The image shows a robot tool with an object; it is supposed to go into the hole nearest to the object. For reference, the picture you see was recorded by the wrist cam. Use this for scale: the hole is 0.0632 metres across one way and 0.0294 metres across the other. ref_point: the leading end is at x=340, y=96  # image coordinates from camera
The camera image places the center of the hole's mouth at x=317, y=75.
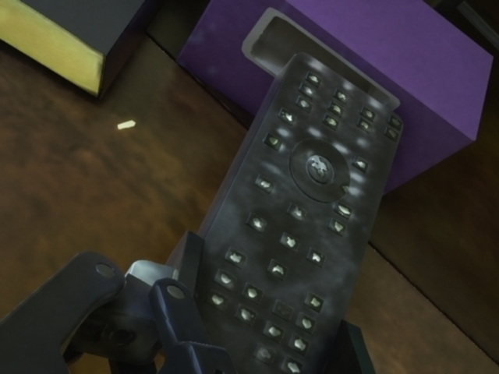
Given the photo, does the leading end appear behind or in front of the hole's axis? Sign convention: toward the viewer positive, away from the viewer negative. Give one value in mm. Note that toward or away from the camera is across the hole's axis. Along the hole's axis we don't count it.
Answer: -2.5

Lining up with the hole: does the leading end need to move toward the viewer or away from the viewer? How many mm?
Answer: Toward, 2.5 mm

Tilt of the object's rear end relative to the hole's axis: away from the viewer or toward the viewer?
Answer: Away

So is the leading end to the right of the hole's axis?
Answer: Yes

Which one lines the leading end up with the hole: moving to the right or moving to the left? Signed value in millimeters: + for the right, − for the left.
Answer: -12.9

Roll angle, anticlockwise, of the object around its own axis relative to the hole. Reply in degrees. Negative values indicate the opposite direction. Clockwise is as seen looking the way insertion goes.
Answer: 1

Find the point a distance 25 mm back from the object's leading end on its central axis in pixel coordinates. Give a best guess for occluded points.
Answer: x=323, y=136

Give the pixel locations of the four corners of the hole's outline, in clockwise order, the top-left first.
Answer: x=276, y=13, x=393, y=99, x=353, y=130, x=246, y=53

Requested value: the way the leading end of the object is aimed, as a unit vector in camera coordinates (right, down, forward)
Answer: [0.36, -0.77, 0.52]

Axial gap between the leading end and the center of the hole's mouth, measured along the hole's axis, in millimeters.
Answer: 3.6 mm

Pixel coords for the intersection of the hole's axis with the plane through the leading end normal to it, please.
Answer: x=315, y=80

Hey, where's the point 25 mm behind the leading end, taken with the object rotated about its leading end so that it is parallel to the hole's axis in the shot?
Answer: x=323, y=134

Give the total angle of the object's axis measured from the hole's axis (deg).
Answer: 3°

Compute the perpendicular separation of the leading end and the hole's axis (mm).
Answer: 13.2 mm
